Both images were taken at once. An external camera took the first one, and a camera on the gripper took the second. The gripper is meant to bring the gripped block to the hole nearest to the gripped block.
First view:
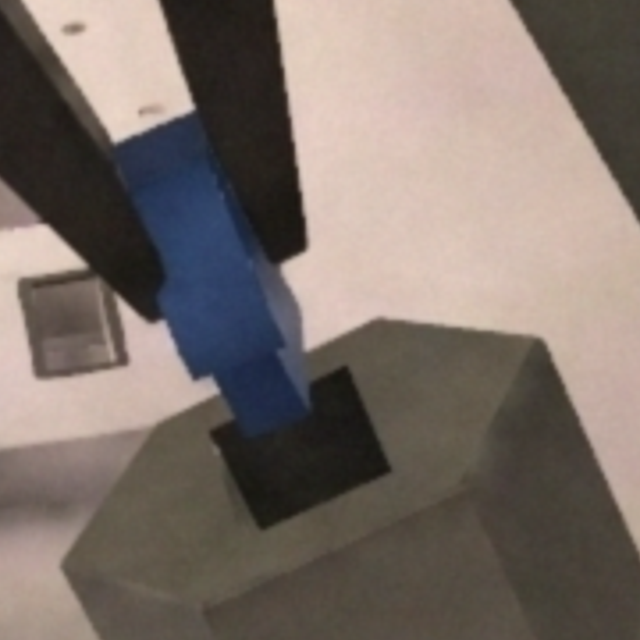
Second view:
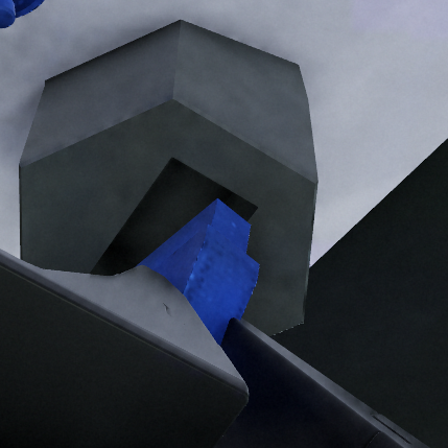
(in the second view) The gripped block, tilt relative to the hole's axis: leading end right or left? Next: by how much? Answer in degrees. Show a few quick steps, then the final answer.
Leading end at (190, 247)
10 mm back along its center line: (181, 292)
If it were straight, that would be at (188, 284)
The difference has a component of 6.5 px left
At about 7.29 px/mm, that's 6.5 / 7.29 = 0.9 mm
Its tail end leans asin(0.9 / 10) = 5° that way, so its leading end points right
Answer: Right, 5°
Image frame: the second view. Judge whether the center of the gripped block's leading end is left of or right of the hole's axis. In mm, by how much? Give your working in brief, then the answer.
Leading end at (190, 247), hole at (166, 248)
Gap along the axis ≈ 5.9 mm
Pushed straight in, it lands at (192, 226)
Its miss has a component of 24.2 px right
Scale that way ≈ 6.73 px/mm
Offset = 24.2 / 6.73 = 3.6 mm
Answer: Right, 3.6 mm
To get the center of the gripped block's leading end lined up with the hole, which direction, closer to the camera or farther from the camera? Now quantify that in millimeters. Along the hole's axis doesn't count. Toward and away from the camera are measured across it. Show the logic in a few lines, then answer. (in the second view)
The second view: leading end at (190, 247), hole at (166, 248)
The first view: leading end at (274, 372), hole at (295, 450)
Let g be the gap along the axis, d the offset away from the second view's camera, and s the offset to the right in the second view
s ≈ 3.6 mm
In the second view it looks -0.5 mm out along the axis: 0.52 g + 0.86 d - 0.02 s = -0.5
In the first view it looks 7.5 mm out along the axis: 0.92 g - 0.36 d + 0.18 s = 7.5
Solving: g = 5.9 mm, d = -4.0 mm
Answer: Farther, 4.0 mm
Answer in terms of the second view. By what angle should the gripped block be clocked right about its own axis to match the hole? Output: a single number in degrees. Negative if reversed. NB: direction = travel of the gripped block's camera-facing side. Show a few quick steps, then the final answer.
Across its leading end, its midline runs from (173, 233) to (207, 259)
Matched to the hole, that would run from (171, 236) to (209, 257)
So it's rolled about 10° right
Answer: -10
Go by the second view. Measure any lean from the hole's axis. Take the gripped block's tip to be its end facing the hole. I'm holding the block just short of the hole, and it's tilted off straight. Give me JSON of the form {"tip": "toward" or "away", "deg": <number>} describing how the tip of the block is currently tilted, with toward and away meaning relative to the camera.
{"tip": "toward", "deg": 8}
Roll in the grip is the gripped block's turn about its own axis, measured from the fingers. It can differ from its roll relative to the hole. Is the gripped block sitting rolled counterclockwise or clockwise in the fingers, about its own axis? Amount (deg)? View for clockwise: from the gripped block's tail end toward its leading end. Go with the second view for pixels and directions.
Clockwise, 10°
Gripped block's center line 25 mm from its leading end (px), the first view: (164, 163)
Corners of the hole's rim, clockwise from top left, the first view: (208, 430), (346, 364), (393, 471), (240, 542)
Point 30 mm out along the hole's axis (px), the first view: (159, 176)
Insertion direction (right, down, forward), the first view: [0.45, 0.81, 0.38]
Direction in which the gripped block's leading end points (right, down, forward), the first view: [0.45, 0.72, 0.52]
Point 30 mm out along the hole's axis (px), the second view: (155, 369)
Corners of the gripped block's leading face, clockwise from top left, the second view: (132, 268), (217, 198), (251, 225), (165, 293)
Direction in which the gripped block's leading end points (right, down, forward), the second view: [0.07, -0.56, 0.82]
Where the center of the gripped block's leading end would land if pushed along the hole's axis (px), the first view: (299, 423)
